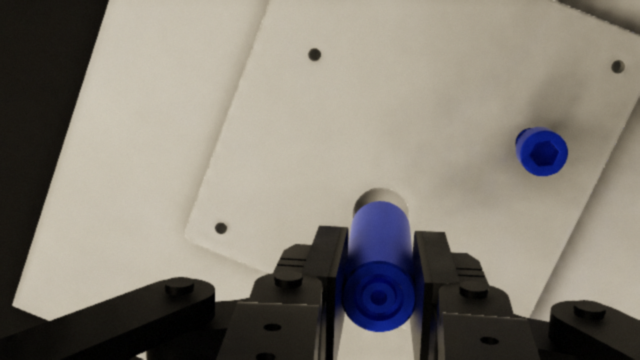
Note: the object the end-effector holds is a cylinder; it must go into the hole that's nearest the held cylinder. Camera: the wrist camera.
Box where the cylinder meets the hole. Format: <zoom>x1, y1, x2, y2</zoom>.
<zoom>300, 130, 480, 310</zoom>
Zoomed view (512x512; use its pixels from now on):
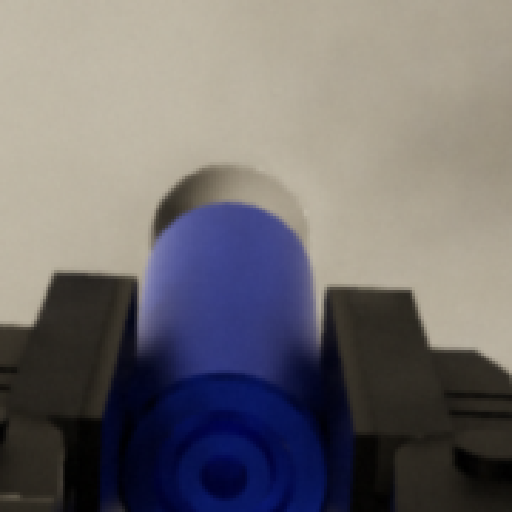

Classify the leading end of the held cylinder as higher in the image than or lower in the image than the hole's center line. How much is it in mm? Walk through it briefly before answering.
Leading end at (228, 281), hole at (231, 242)
Gap along the axis ≈ 26.2 mm
Pushed straight in, it lands at (230, 215)
Its miss has a component of 26.5 px toward the top of the picture
Scale that way ≈ 8.97 px/mm
Offset = 26.5 / 8.97 = 3.0 mm
Answer: higher, 3.0 mm

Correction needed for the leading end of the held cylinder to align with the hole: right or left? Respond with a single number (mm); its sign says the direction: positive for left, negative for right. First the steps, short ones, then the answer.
Leading end at (228, 281), hole at (231, 242)
Gap along the axis ≈ 26.2 mm
Pushed straight in, it lands at (230, 215)
Its miss has a component of 1.1 px left
Scale that way ≈ 9.28 px/mm
Offset = 1.1 / 9.28 = 0.1 mm
Answer: -0.1

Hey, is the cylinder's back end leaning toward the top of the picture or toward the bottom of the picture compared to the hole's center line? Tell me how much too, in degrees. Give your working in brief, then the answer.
Leading end at (228, 281)
30 mm back along its center line: (226, 388)
If it were straight, that would be at (226, 380)
The difference has a component of 8.4 px toward the bottom of the picture
At about 11.54 px/mm, that's 8.4 / 11.54 = 0.7 mm
Its back end leans asin(0.7 / 30) = 1° that way, so its leading end points toward the top of the picture
Answer: down, 1 degree
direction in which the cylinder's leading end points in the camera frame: [0.08, -0.23, 0.97]
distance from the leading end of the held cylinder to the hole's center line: 3.0 mm
